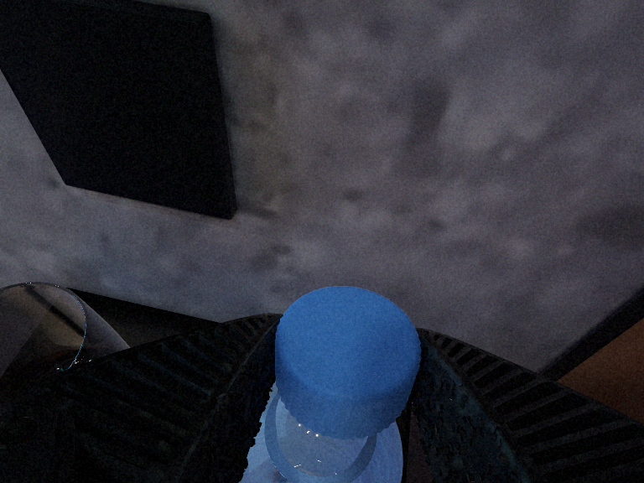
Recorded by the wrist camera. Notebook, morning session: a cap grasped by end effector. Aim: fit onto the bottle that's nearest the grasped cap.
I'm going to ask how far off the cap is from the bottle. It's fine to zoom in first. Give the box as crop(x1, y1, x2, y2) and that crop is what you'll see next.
crop(200, 233, 450, 483)
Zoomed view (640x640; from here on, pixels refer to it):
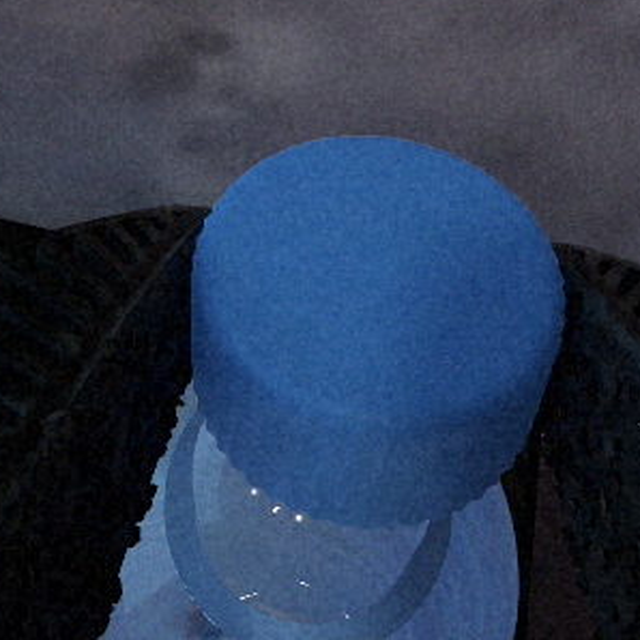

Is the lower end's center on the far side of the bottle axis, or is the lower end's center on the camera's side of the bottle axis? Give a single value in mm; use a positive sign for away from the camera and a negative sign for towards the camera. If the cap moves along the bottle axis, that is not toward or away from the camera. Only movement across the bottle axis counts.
3.2

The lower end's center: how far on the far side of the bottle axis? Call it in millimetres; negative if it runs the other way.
3.2

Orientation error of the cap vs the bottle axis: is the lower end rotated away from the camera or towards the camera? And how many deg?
towards, 14°

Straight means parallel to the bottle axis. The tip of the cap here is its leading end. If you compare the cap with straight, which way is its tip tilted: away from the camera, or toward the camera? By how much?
Toward the camera, 14 degrees
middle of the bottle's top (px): (315, 467)
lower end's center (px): (363, 361)
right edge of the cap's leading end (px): (535, 402)
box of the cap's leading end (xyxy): [192, 230, 534, 530]
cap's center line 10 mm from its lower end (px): (375, 288)
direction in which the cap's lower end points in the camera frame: [-0.07, 0.79, 0.61]
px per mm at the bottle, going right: 9.7
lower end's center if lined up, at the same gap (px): (331, 389)
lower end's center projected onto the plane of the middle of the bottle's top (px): (342, 441)
